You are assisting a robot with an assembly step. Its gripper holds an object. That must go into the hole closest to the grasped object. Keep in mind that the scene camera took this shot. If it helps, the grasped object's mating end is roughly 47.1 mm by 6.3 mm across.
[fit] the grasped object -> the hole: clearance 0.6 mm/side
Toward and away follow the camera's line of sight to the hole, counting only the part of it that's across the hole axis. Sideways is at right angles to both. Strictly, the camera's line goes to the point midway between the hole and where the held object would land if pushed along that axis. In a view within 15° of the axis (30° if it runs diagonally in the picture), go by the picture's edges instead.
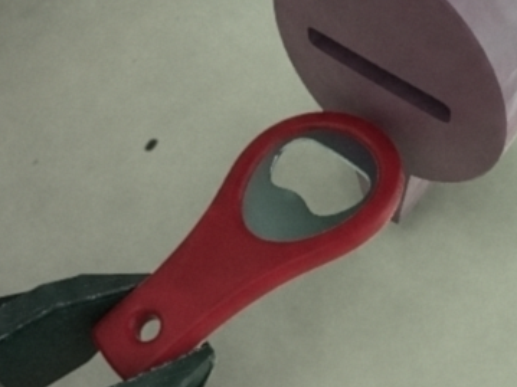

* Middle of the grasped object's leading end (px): (372, 125)
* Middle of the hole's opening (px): (373, 72)
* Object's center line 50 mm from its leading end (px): (245, 244)
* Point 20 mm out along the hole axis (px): (320, 118)
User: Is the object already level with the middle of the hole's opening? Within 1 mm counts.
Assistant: Yes
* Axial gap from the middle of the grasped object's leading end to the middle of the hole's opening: 0.8 mm
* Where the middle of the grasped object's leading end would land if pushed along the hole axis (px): (373, 123)
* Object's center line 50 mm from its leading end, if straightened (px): (246, 243)
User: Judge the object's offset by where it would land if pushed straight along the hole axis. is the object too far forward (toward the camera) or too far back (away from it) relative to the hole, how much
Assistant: too far back, 19.0 mm
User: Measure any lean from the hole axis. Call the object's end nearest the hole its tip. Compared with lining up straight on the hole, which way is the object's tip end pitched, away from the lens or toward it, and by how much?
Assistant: Toward the lens, 2°
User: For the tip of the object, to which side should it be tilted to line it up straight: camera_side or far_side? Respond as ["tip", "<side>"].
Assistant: ["tip", "far_side"]
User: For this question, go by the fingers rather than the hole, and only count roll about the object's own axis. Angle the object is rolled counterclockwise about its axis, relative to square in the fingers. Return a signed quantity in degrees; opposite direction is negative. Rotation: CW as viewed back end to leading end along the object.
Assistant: 6
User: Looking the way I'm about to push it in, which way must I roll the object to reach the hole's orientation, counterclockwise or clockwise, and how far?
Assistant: Clockwise, 6°.
